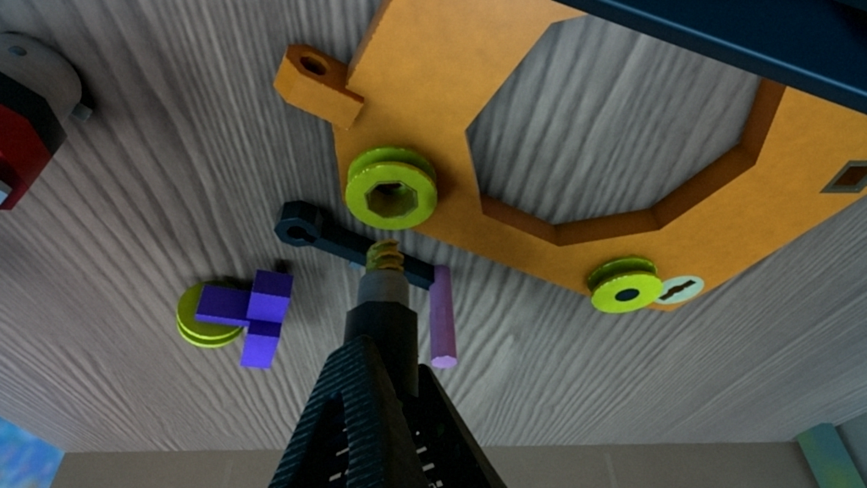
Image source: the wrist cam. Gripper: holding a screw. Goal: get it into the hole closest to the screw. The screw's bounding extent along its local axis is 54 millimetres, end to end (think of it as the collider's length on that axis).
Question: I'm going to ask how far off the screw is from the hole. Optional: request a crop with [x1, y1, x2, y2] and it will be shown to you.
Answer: [260, 140, 500, 380]
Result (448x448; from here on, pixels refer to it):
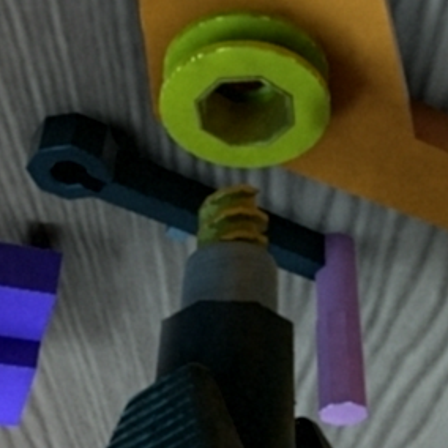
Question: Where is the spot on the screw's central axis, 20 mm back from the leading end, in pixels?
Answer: x=230, y=293
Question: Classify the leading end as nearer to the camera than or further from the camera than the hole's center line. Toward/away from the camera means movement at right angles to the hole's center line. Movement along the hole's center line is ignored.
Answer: Nearer
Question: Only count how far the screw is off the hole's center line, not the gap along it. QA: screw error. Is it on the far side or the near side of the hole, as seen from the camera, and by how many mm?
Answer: Near side, 2.9 mm
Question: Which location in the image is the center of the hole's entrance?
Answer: x=245, y=114
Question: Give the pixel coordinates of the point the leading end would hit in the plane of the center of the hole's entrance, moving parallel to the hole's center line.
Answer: x=238, y=103
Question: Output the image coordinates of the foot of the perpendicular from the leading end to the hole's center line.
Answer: x=242, y=209
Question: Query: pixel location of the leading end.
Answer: x=234, y=199
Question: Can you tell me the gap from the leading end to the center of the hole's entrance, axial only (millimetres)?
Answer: 24.4 mm
